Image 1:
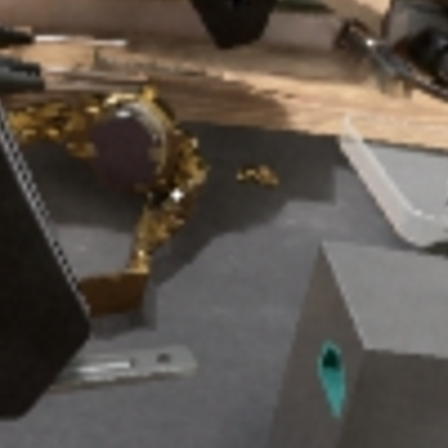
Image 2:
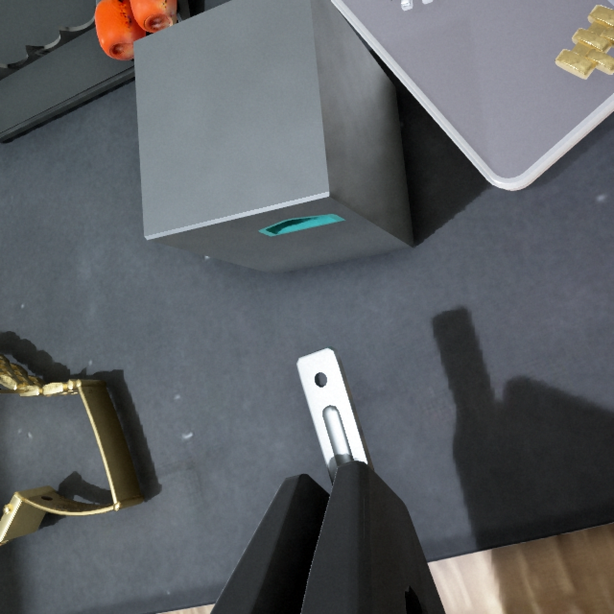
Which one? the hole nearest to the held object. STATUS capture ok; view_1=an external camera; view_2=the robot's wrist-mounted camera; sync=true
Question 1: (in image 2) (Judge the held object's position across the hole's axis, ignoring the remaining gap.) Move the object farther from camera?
Yes
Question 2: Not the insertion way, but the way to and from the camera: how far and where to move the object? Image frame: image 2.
1.8 mm farther from the camera
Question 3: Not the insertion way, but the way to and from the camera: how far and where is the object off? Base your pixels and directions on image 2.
1.8 mm too close to the camera
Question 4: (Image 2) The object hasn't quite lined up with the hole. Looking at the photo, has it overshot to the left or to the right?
It has overshot to the right.
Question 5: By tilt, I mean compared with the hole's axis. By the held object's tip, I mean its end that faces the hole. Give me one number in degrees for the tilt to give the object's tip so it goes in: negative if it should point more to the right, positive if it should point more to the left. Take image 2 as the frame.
-11°
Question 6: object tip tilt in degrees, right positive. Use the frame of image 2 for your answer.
-11
